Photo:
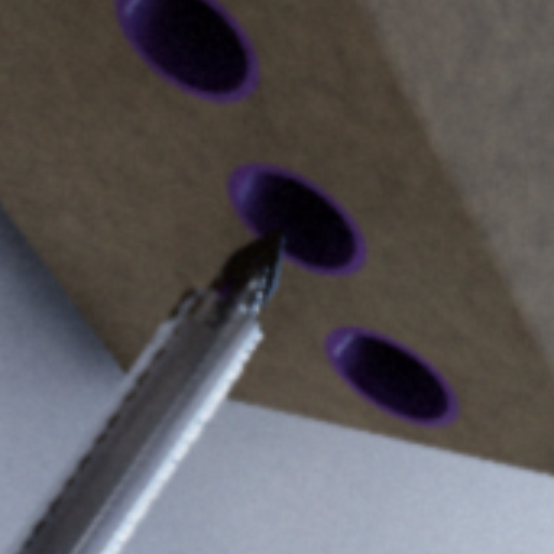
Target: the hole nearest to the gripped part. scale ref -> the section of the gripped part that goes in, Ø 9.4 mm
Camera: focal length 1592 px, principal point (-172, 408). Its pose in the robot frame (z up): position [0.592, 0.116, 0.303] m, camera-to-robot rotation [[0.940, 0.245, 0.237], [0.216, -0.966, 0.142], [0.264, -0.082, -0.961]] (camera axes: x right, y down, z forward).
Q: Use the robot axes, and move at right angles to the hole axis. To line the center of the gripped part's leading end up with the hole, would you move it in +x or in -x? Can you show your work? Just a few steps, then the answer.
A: Move right ≈ 0.5 mm, along [0.84, -0.45, 0.30]
Move away from the camera ≈ 5.5 mm, along [0.27, -0.14, -0.95]
x: 0.5 × 0.84 + 5.5 × 0.27 = 1.9 mm
Answer: +x
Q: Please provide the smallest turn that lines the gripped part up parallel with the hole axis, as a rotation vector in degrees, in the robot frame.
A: [-1, 0, -4]
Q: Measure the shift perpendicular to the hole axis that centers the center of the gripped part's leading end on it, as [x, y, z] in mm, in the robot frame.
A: [1.8, -1.0, -5.1]
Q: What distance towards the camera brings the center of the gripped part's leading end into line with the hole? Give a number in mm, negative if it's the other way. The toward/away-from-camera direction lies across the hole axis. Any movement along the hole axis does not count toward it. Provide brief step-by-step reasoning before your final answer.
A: Leading end at (280, 233), hole at (295, 220)
Gap along the axis ≈ 5.3 mm
Pushed straight in, it lands at (307, 198)
Its miss has a component of 25.7 px towards the camera
Scale that way ≈ 4.69 px/mm
Offset = 25.7 / 4.69 = 5.5 mm
Answer: -5.5
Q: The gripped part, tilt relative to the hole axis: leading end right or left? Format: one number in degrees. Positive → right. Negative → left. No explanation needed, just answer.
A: -4
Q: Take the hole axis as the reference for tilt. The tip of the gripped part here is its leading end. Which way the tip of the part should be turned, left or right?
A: It should be turned to the right.
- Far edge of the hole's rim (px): (275, 246)
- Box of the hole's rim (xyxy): [237, 172, 355, 267]
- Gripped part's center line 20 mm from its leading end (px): (179, 380)
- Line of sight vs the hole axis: 61°
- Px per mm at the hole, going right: 9.2
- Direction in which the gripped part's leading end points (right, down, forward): [0.58, -0.79, 0.21]
